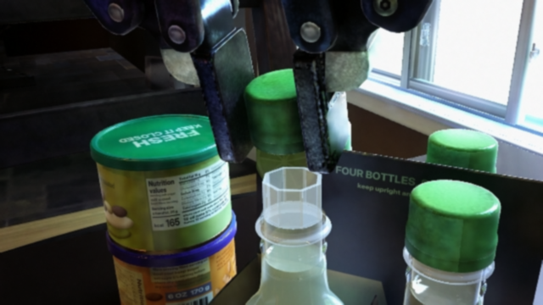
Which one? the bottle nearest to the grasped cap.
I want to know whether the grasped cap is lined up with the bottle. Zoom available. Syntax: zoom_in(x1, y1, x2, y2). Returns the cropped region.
zoom_in(240, 30, 440, 230)
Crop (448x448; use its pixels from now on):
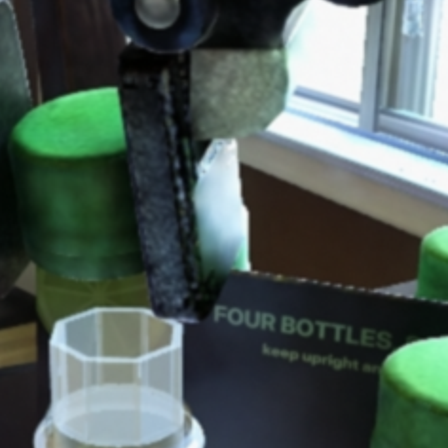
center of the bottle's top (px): (116, 333)
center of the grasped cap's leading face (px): (112, 232)
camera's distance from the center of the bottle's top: 16.7 cm
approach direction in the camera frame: [0.03, 0.93, 0.37]
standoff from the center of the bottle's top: 16.1 mm
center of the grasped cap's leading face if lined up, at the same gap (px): (115, 232)
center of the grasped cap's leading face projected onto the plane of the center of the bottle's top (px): (114, 333)
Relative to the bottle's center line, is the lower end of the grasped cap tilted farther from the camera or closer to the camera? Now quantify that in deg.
11° farther
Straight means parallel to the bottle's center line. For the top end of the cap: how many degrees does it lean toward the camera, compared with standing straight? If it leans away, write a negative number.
+11°
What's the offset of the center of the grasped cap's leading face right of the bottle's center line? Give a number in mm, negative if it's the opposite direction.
-0.3
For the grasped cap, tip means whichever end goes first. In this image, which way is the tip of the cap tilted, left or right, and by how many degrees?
Right, 7 degrees
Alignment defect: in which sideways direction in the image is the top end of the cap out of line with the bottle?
Left
